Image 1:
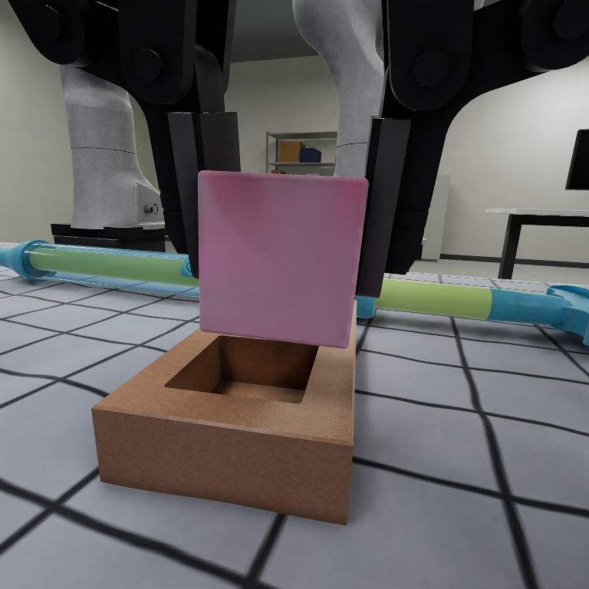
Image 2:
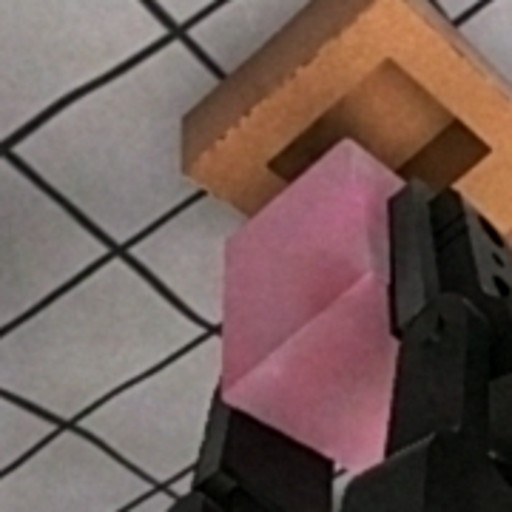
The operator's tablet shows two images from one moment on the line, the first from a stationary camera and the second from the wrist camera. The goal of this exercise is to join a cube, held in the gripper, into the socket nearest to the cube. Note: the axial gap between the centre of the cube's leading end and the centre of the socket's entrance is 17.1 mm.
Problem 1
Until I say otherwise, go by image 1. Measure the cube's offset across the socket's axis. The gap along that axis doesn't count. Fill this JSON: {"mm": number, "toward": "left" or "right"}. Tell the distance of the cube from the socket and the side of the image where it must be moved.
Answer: {"mm": 9.3, "toward": "left"}

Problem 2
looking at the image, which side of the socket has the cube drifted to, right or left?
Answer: right

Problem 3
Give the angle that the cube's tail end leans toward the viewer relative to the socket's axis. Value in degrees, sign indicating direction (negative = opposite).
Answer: 2

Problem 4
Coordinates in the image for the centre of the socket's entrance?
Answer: (252, 362)

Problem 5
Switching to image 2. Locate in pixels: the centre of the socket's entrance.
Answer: (382, 157)

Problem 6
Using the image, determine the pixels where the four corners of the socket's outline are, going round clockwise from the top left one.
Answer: (262, 165), (388, 55), (494, 150), (377, 248)

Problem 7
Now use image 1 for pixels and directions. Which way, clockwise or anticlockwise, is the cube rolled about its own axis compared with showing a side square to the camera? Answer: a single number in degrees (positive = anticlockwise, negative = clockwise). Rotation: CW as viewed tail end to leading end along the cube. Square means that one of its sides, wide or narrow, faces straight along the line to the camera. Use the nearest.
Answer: -10

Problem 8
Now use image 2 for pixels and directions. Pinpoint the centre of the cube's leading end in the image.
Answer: (345, 234)

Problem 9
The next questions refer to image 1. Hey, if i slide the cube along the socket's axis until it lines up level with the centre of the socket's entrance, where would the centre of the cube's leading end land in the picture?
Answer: (285, 374)

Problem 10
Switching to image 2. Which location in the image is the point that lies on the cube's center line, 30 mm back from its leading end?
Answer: (368, 362)

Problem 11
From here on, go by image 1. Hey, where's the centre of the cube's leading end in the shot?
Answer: (286, 315)

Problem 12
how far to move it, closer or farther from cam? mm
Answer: farther, 7.1 mm

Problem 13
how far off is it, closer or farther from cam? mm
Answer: closer, 7.1 mm

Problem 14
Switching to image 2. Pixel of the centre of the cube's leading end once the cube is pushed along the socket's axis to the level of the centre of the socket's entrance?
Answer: (332, 178)
